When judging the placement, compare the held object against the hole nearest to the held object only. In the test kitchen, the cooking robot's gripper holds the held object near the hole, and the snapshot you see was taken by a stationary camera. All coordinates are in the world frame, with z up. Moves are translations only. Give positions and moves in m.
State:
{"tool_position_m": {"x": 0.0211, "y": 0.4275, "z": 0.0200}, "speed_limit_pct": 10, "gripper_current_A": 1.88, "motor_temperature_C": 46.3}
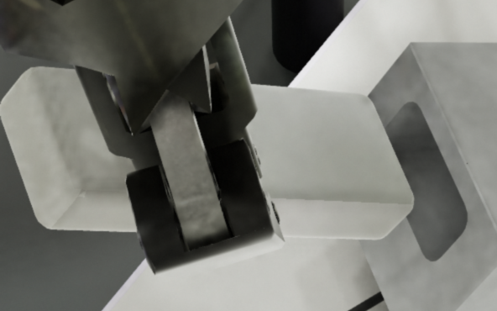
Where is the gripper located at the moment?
{"x": 0.0211, "y": 0.4275, "z": 0.0200}
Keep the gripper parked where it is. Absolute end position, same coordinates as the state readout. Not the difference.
{"x": 0.0211, "y": 0.4275, "z": 0.0200}
